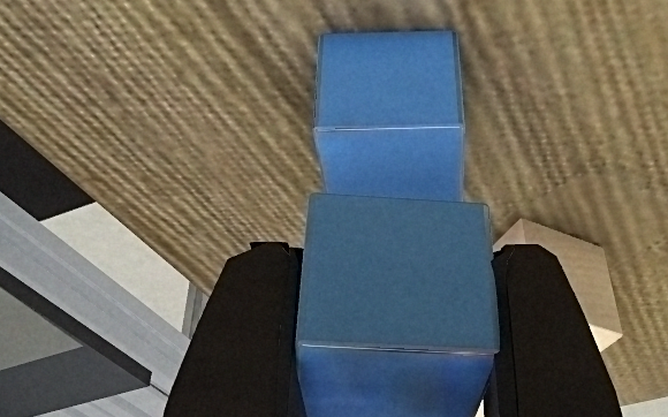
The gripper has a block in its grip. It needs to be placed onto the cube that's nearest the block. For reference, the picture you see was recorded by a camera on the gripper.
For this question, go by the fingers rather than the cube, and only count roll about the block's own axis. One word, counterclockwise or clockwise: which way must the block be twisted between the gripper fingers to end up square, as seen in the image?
counterclockwise

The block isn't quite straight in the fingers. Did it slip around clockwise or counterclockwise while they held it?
It slipped around clockwise, 7 degrees.

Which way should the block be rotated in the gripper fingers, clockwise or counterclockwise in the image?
Counterclockwise

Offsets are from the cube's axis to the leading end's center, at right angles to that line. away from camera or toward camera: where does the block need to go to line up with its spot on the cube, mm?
away from camera, 11.3 mm

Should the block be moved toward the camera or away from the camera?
away from the camera

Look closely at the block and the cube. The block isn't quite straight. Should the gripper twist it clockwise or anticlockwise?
anticlockwise
